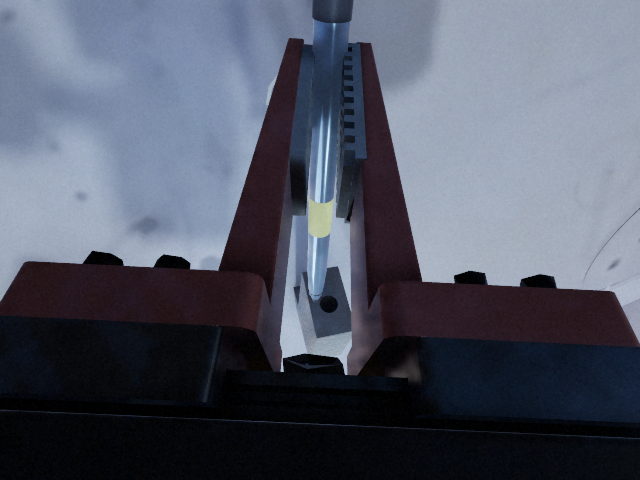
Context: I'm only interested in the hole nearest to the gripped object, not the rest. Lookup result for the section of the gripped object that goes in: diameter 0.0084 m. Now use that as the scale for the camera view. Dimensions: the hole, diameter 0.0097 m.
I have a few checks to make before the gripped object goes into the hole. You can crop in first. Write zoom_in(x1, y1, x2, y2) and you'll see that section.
zoom_in(270, 240, 370, 340)
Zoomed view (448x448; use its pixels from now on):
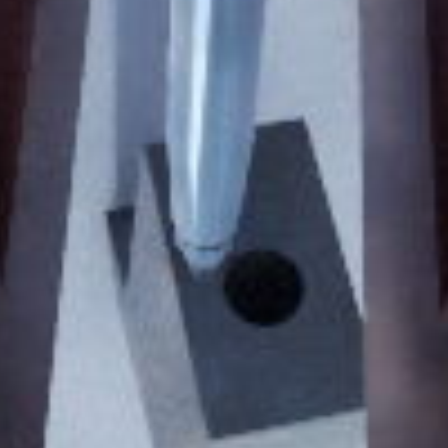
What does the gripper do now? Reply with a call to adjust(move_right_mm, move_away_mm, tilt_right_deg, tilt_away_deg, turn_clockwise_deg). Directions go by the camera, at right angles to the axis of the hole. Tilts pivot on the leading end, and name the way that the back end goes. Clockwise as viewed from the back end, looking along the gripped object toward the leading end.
adjust(7.2, 4.6, 6, -10, 0)
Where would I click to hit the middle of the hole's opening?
[263, 287]
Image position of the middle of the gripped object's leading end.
[202, 272]
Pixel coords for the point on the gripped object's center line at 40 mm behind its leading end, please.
[216, 38]
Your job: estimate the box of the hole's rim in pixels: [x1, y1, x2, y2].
[222, 248, 304, 326]
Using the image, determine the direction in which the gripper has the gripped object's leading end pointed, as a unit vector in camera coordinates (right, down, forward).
[-0.04, 0.68, 0.74]
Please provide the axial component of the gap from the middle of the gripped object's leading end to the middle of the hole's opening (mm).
10.7 mm
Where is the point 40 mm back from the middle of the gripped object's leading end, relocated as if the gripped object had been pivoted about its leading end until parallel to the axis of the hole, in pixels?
[239, 109]
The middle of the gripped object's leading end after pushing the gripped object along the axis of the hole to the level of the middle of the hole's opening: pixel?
[195, 305]
